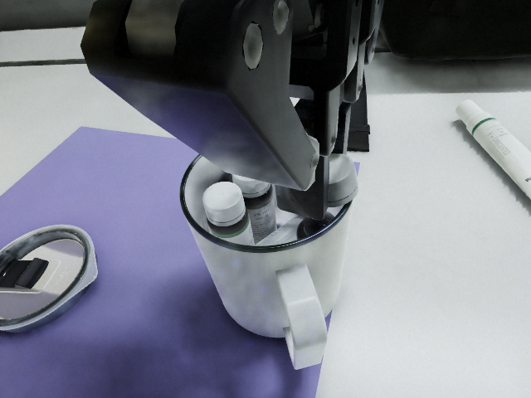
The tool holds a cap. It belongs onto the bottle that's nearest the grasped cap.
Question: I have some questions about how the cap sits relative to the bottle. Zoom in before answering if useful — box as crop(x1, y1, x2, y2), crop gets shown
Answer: crop(280, 130, 400, 250)
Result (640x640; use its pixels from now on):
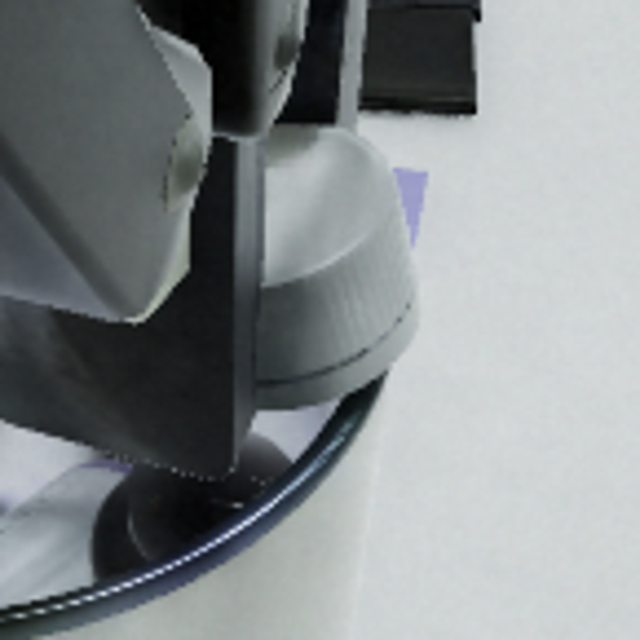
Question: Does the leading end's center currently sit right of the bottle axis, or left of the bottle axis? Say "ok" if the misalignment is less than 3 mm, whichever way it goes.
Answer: Right
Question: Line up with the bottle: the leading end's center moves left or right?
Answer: Left
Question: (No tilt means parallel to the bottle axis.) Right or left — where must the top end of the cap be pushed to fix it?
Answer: It must be pushed to the right.
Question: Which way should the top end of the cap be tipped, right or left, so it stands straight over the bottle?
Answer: It should be tipped right.
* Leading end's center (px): (291, 322)
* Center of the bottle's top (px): (213, 486)
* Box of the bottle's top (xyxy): [127, 421, 301, 556]
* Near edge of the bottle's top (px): (207, 555)
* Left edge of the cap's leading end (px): (166, 337)
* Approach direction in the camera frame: [0.10, 0.68, 0.73]
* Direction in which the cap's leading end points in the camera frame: [0.33, 0.70, 0.63]
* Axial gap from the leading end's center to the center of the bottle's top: 22.3 mm
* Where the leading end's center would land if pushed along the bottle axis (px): (277, 486)
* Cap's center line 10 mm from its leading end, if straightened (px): (299, 235)
